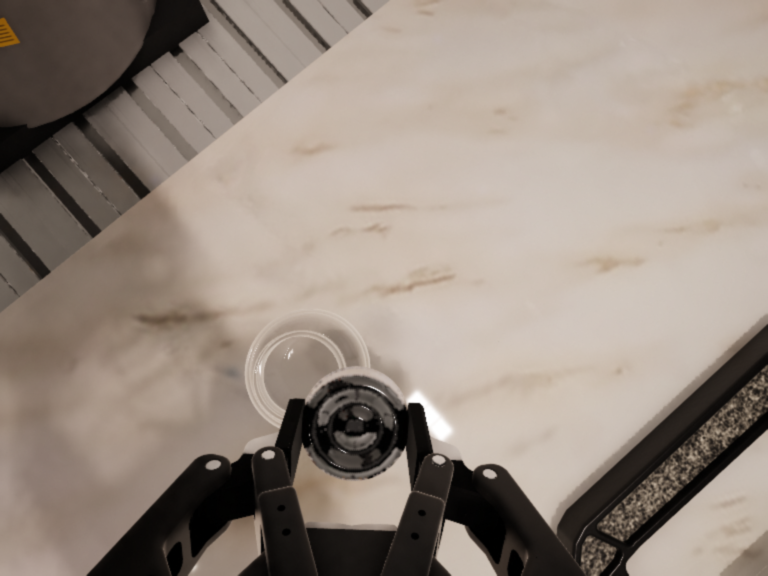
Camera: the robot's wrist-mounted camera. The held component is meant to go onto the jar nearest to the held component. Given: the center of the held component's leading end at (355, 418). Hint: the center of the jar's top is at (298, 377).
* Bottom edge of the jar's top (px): (297, 425)
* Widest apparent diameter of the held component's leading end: 107 px
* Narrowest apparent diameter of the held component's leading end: 103 px
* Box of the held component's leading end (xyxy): [302, 366, 407, 469]
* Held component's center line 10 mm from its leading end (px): (355, 425)
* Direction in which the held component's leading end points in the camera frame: [-0.06, -0.05, 1.00]

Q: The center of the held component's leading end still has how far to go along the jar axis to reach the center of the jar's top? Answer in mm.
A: Hard to tell from nearly end-on: probably 0 to 22 mm. A look from the side would settle it.
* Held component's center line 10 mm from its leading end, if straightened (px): (355, 422)
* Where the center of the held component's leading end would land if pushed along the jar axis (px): (355, 414)

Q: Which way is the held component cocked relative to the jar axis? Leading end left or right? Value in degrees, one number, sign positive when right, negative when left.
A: -0.2

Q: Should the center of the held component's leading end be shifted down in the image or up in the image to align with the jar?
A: Up

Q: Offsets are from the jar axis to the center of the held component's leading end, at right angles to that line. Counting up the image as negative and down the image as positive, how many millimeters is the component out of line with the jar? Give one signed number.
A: +19.2 mm

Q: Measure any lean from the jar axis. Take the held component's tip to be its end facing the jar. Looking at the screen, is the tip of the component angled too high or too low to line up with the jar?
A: Too high
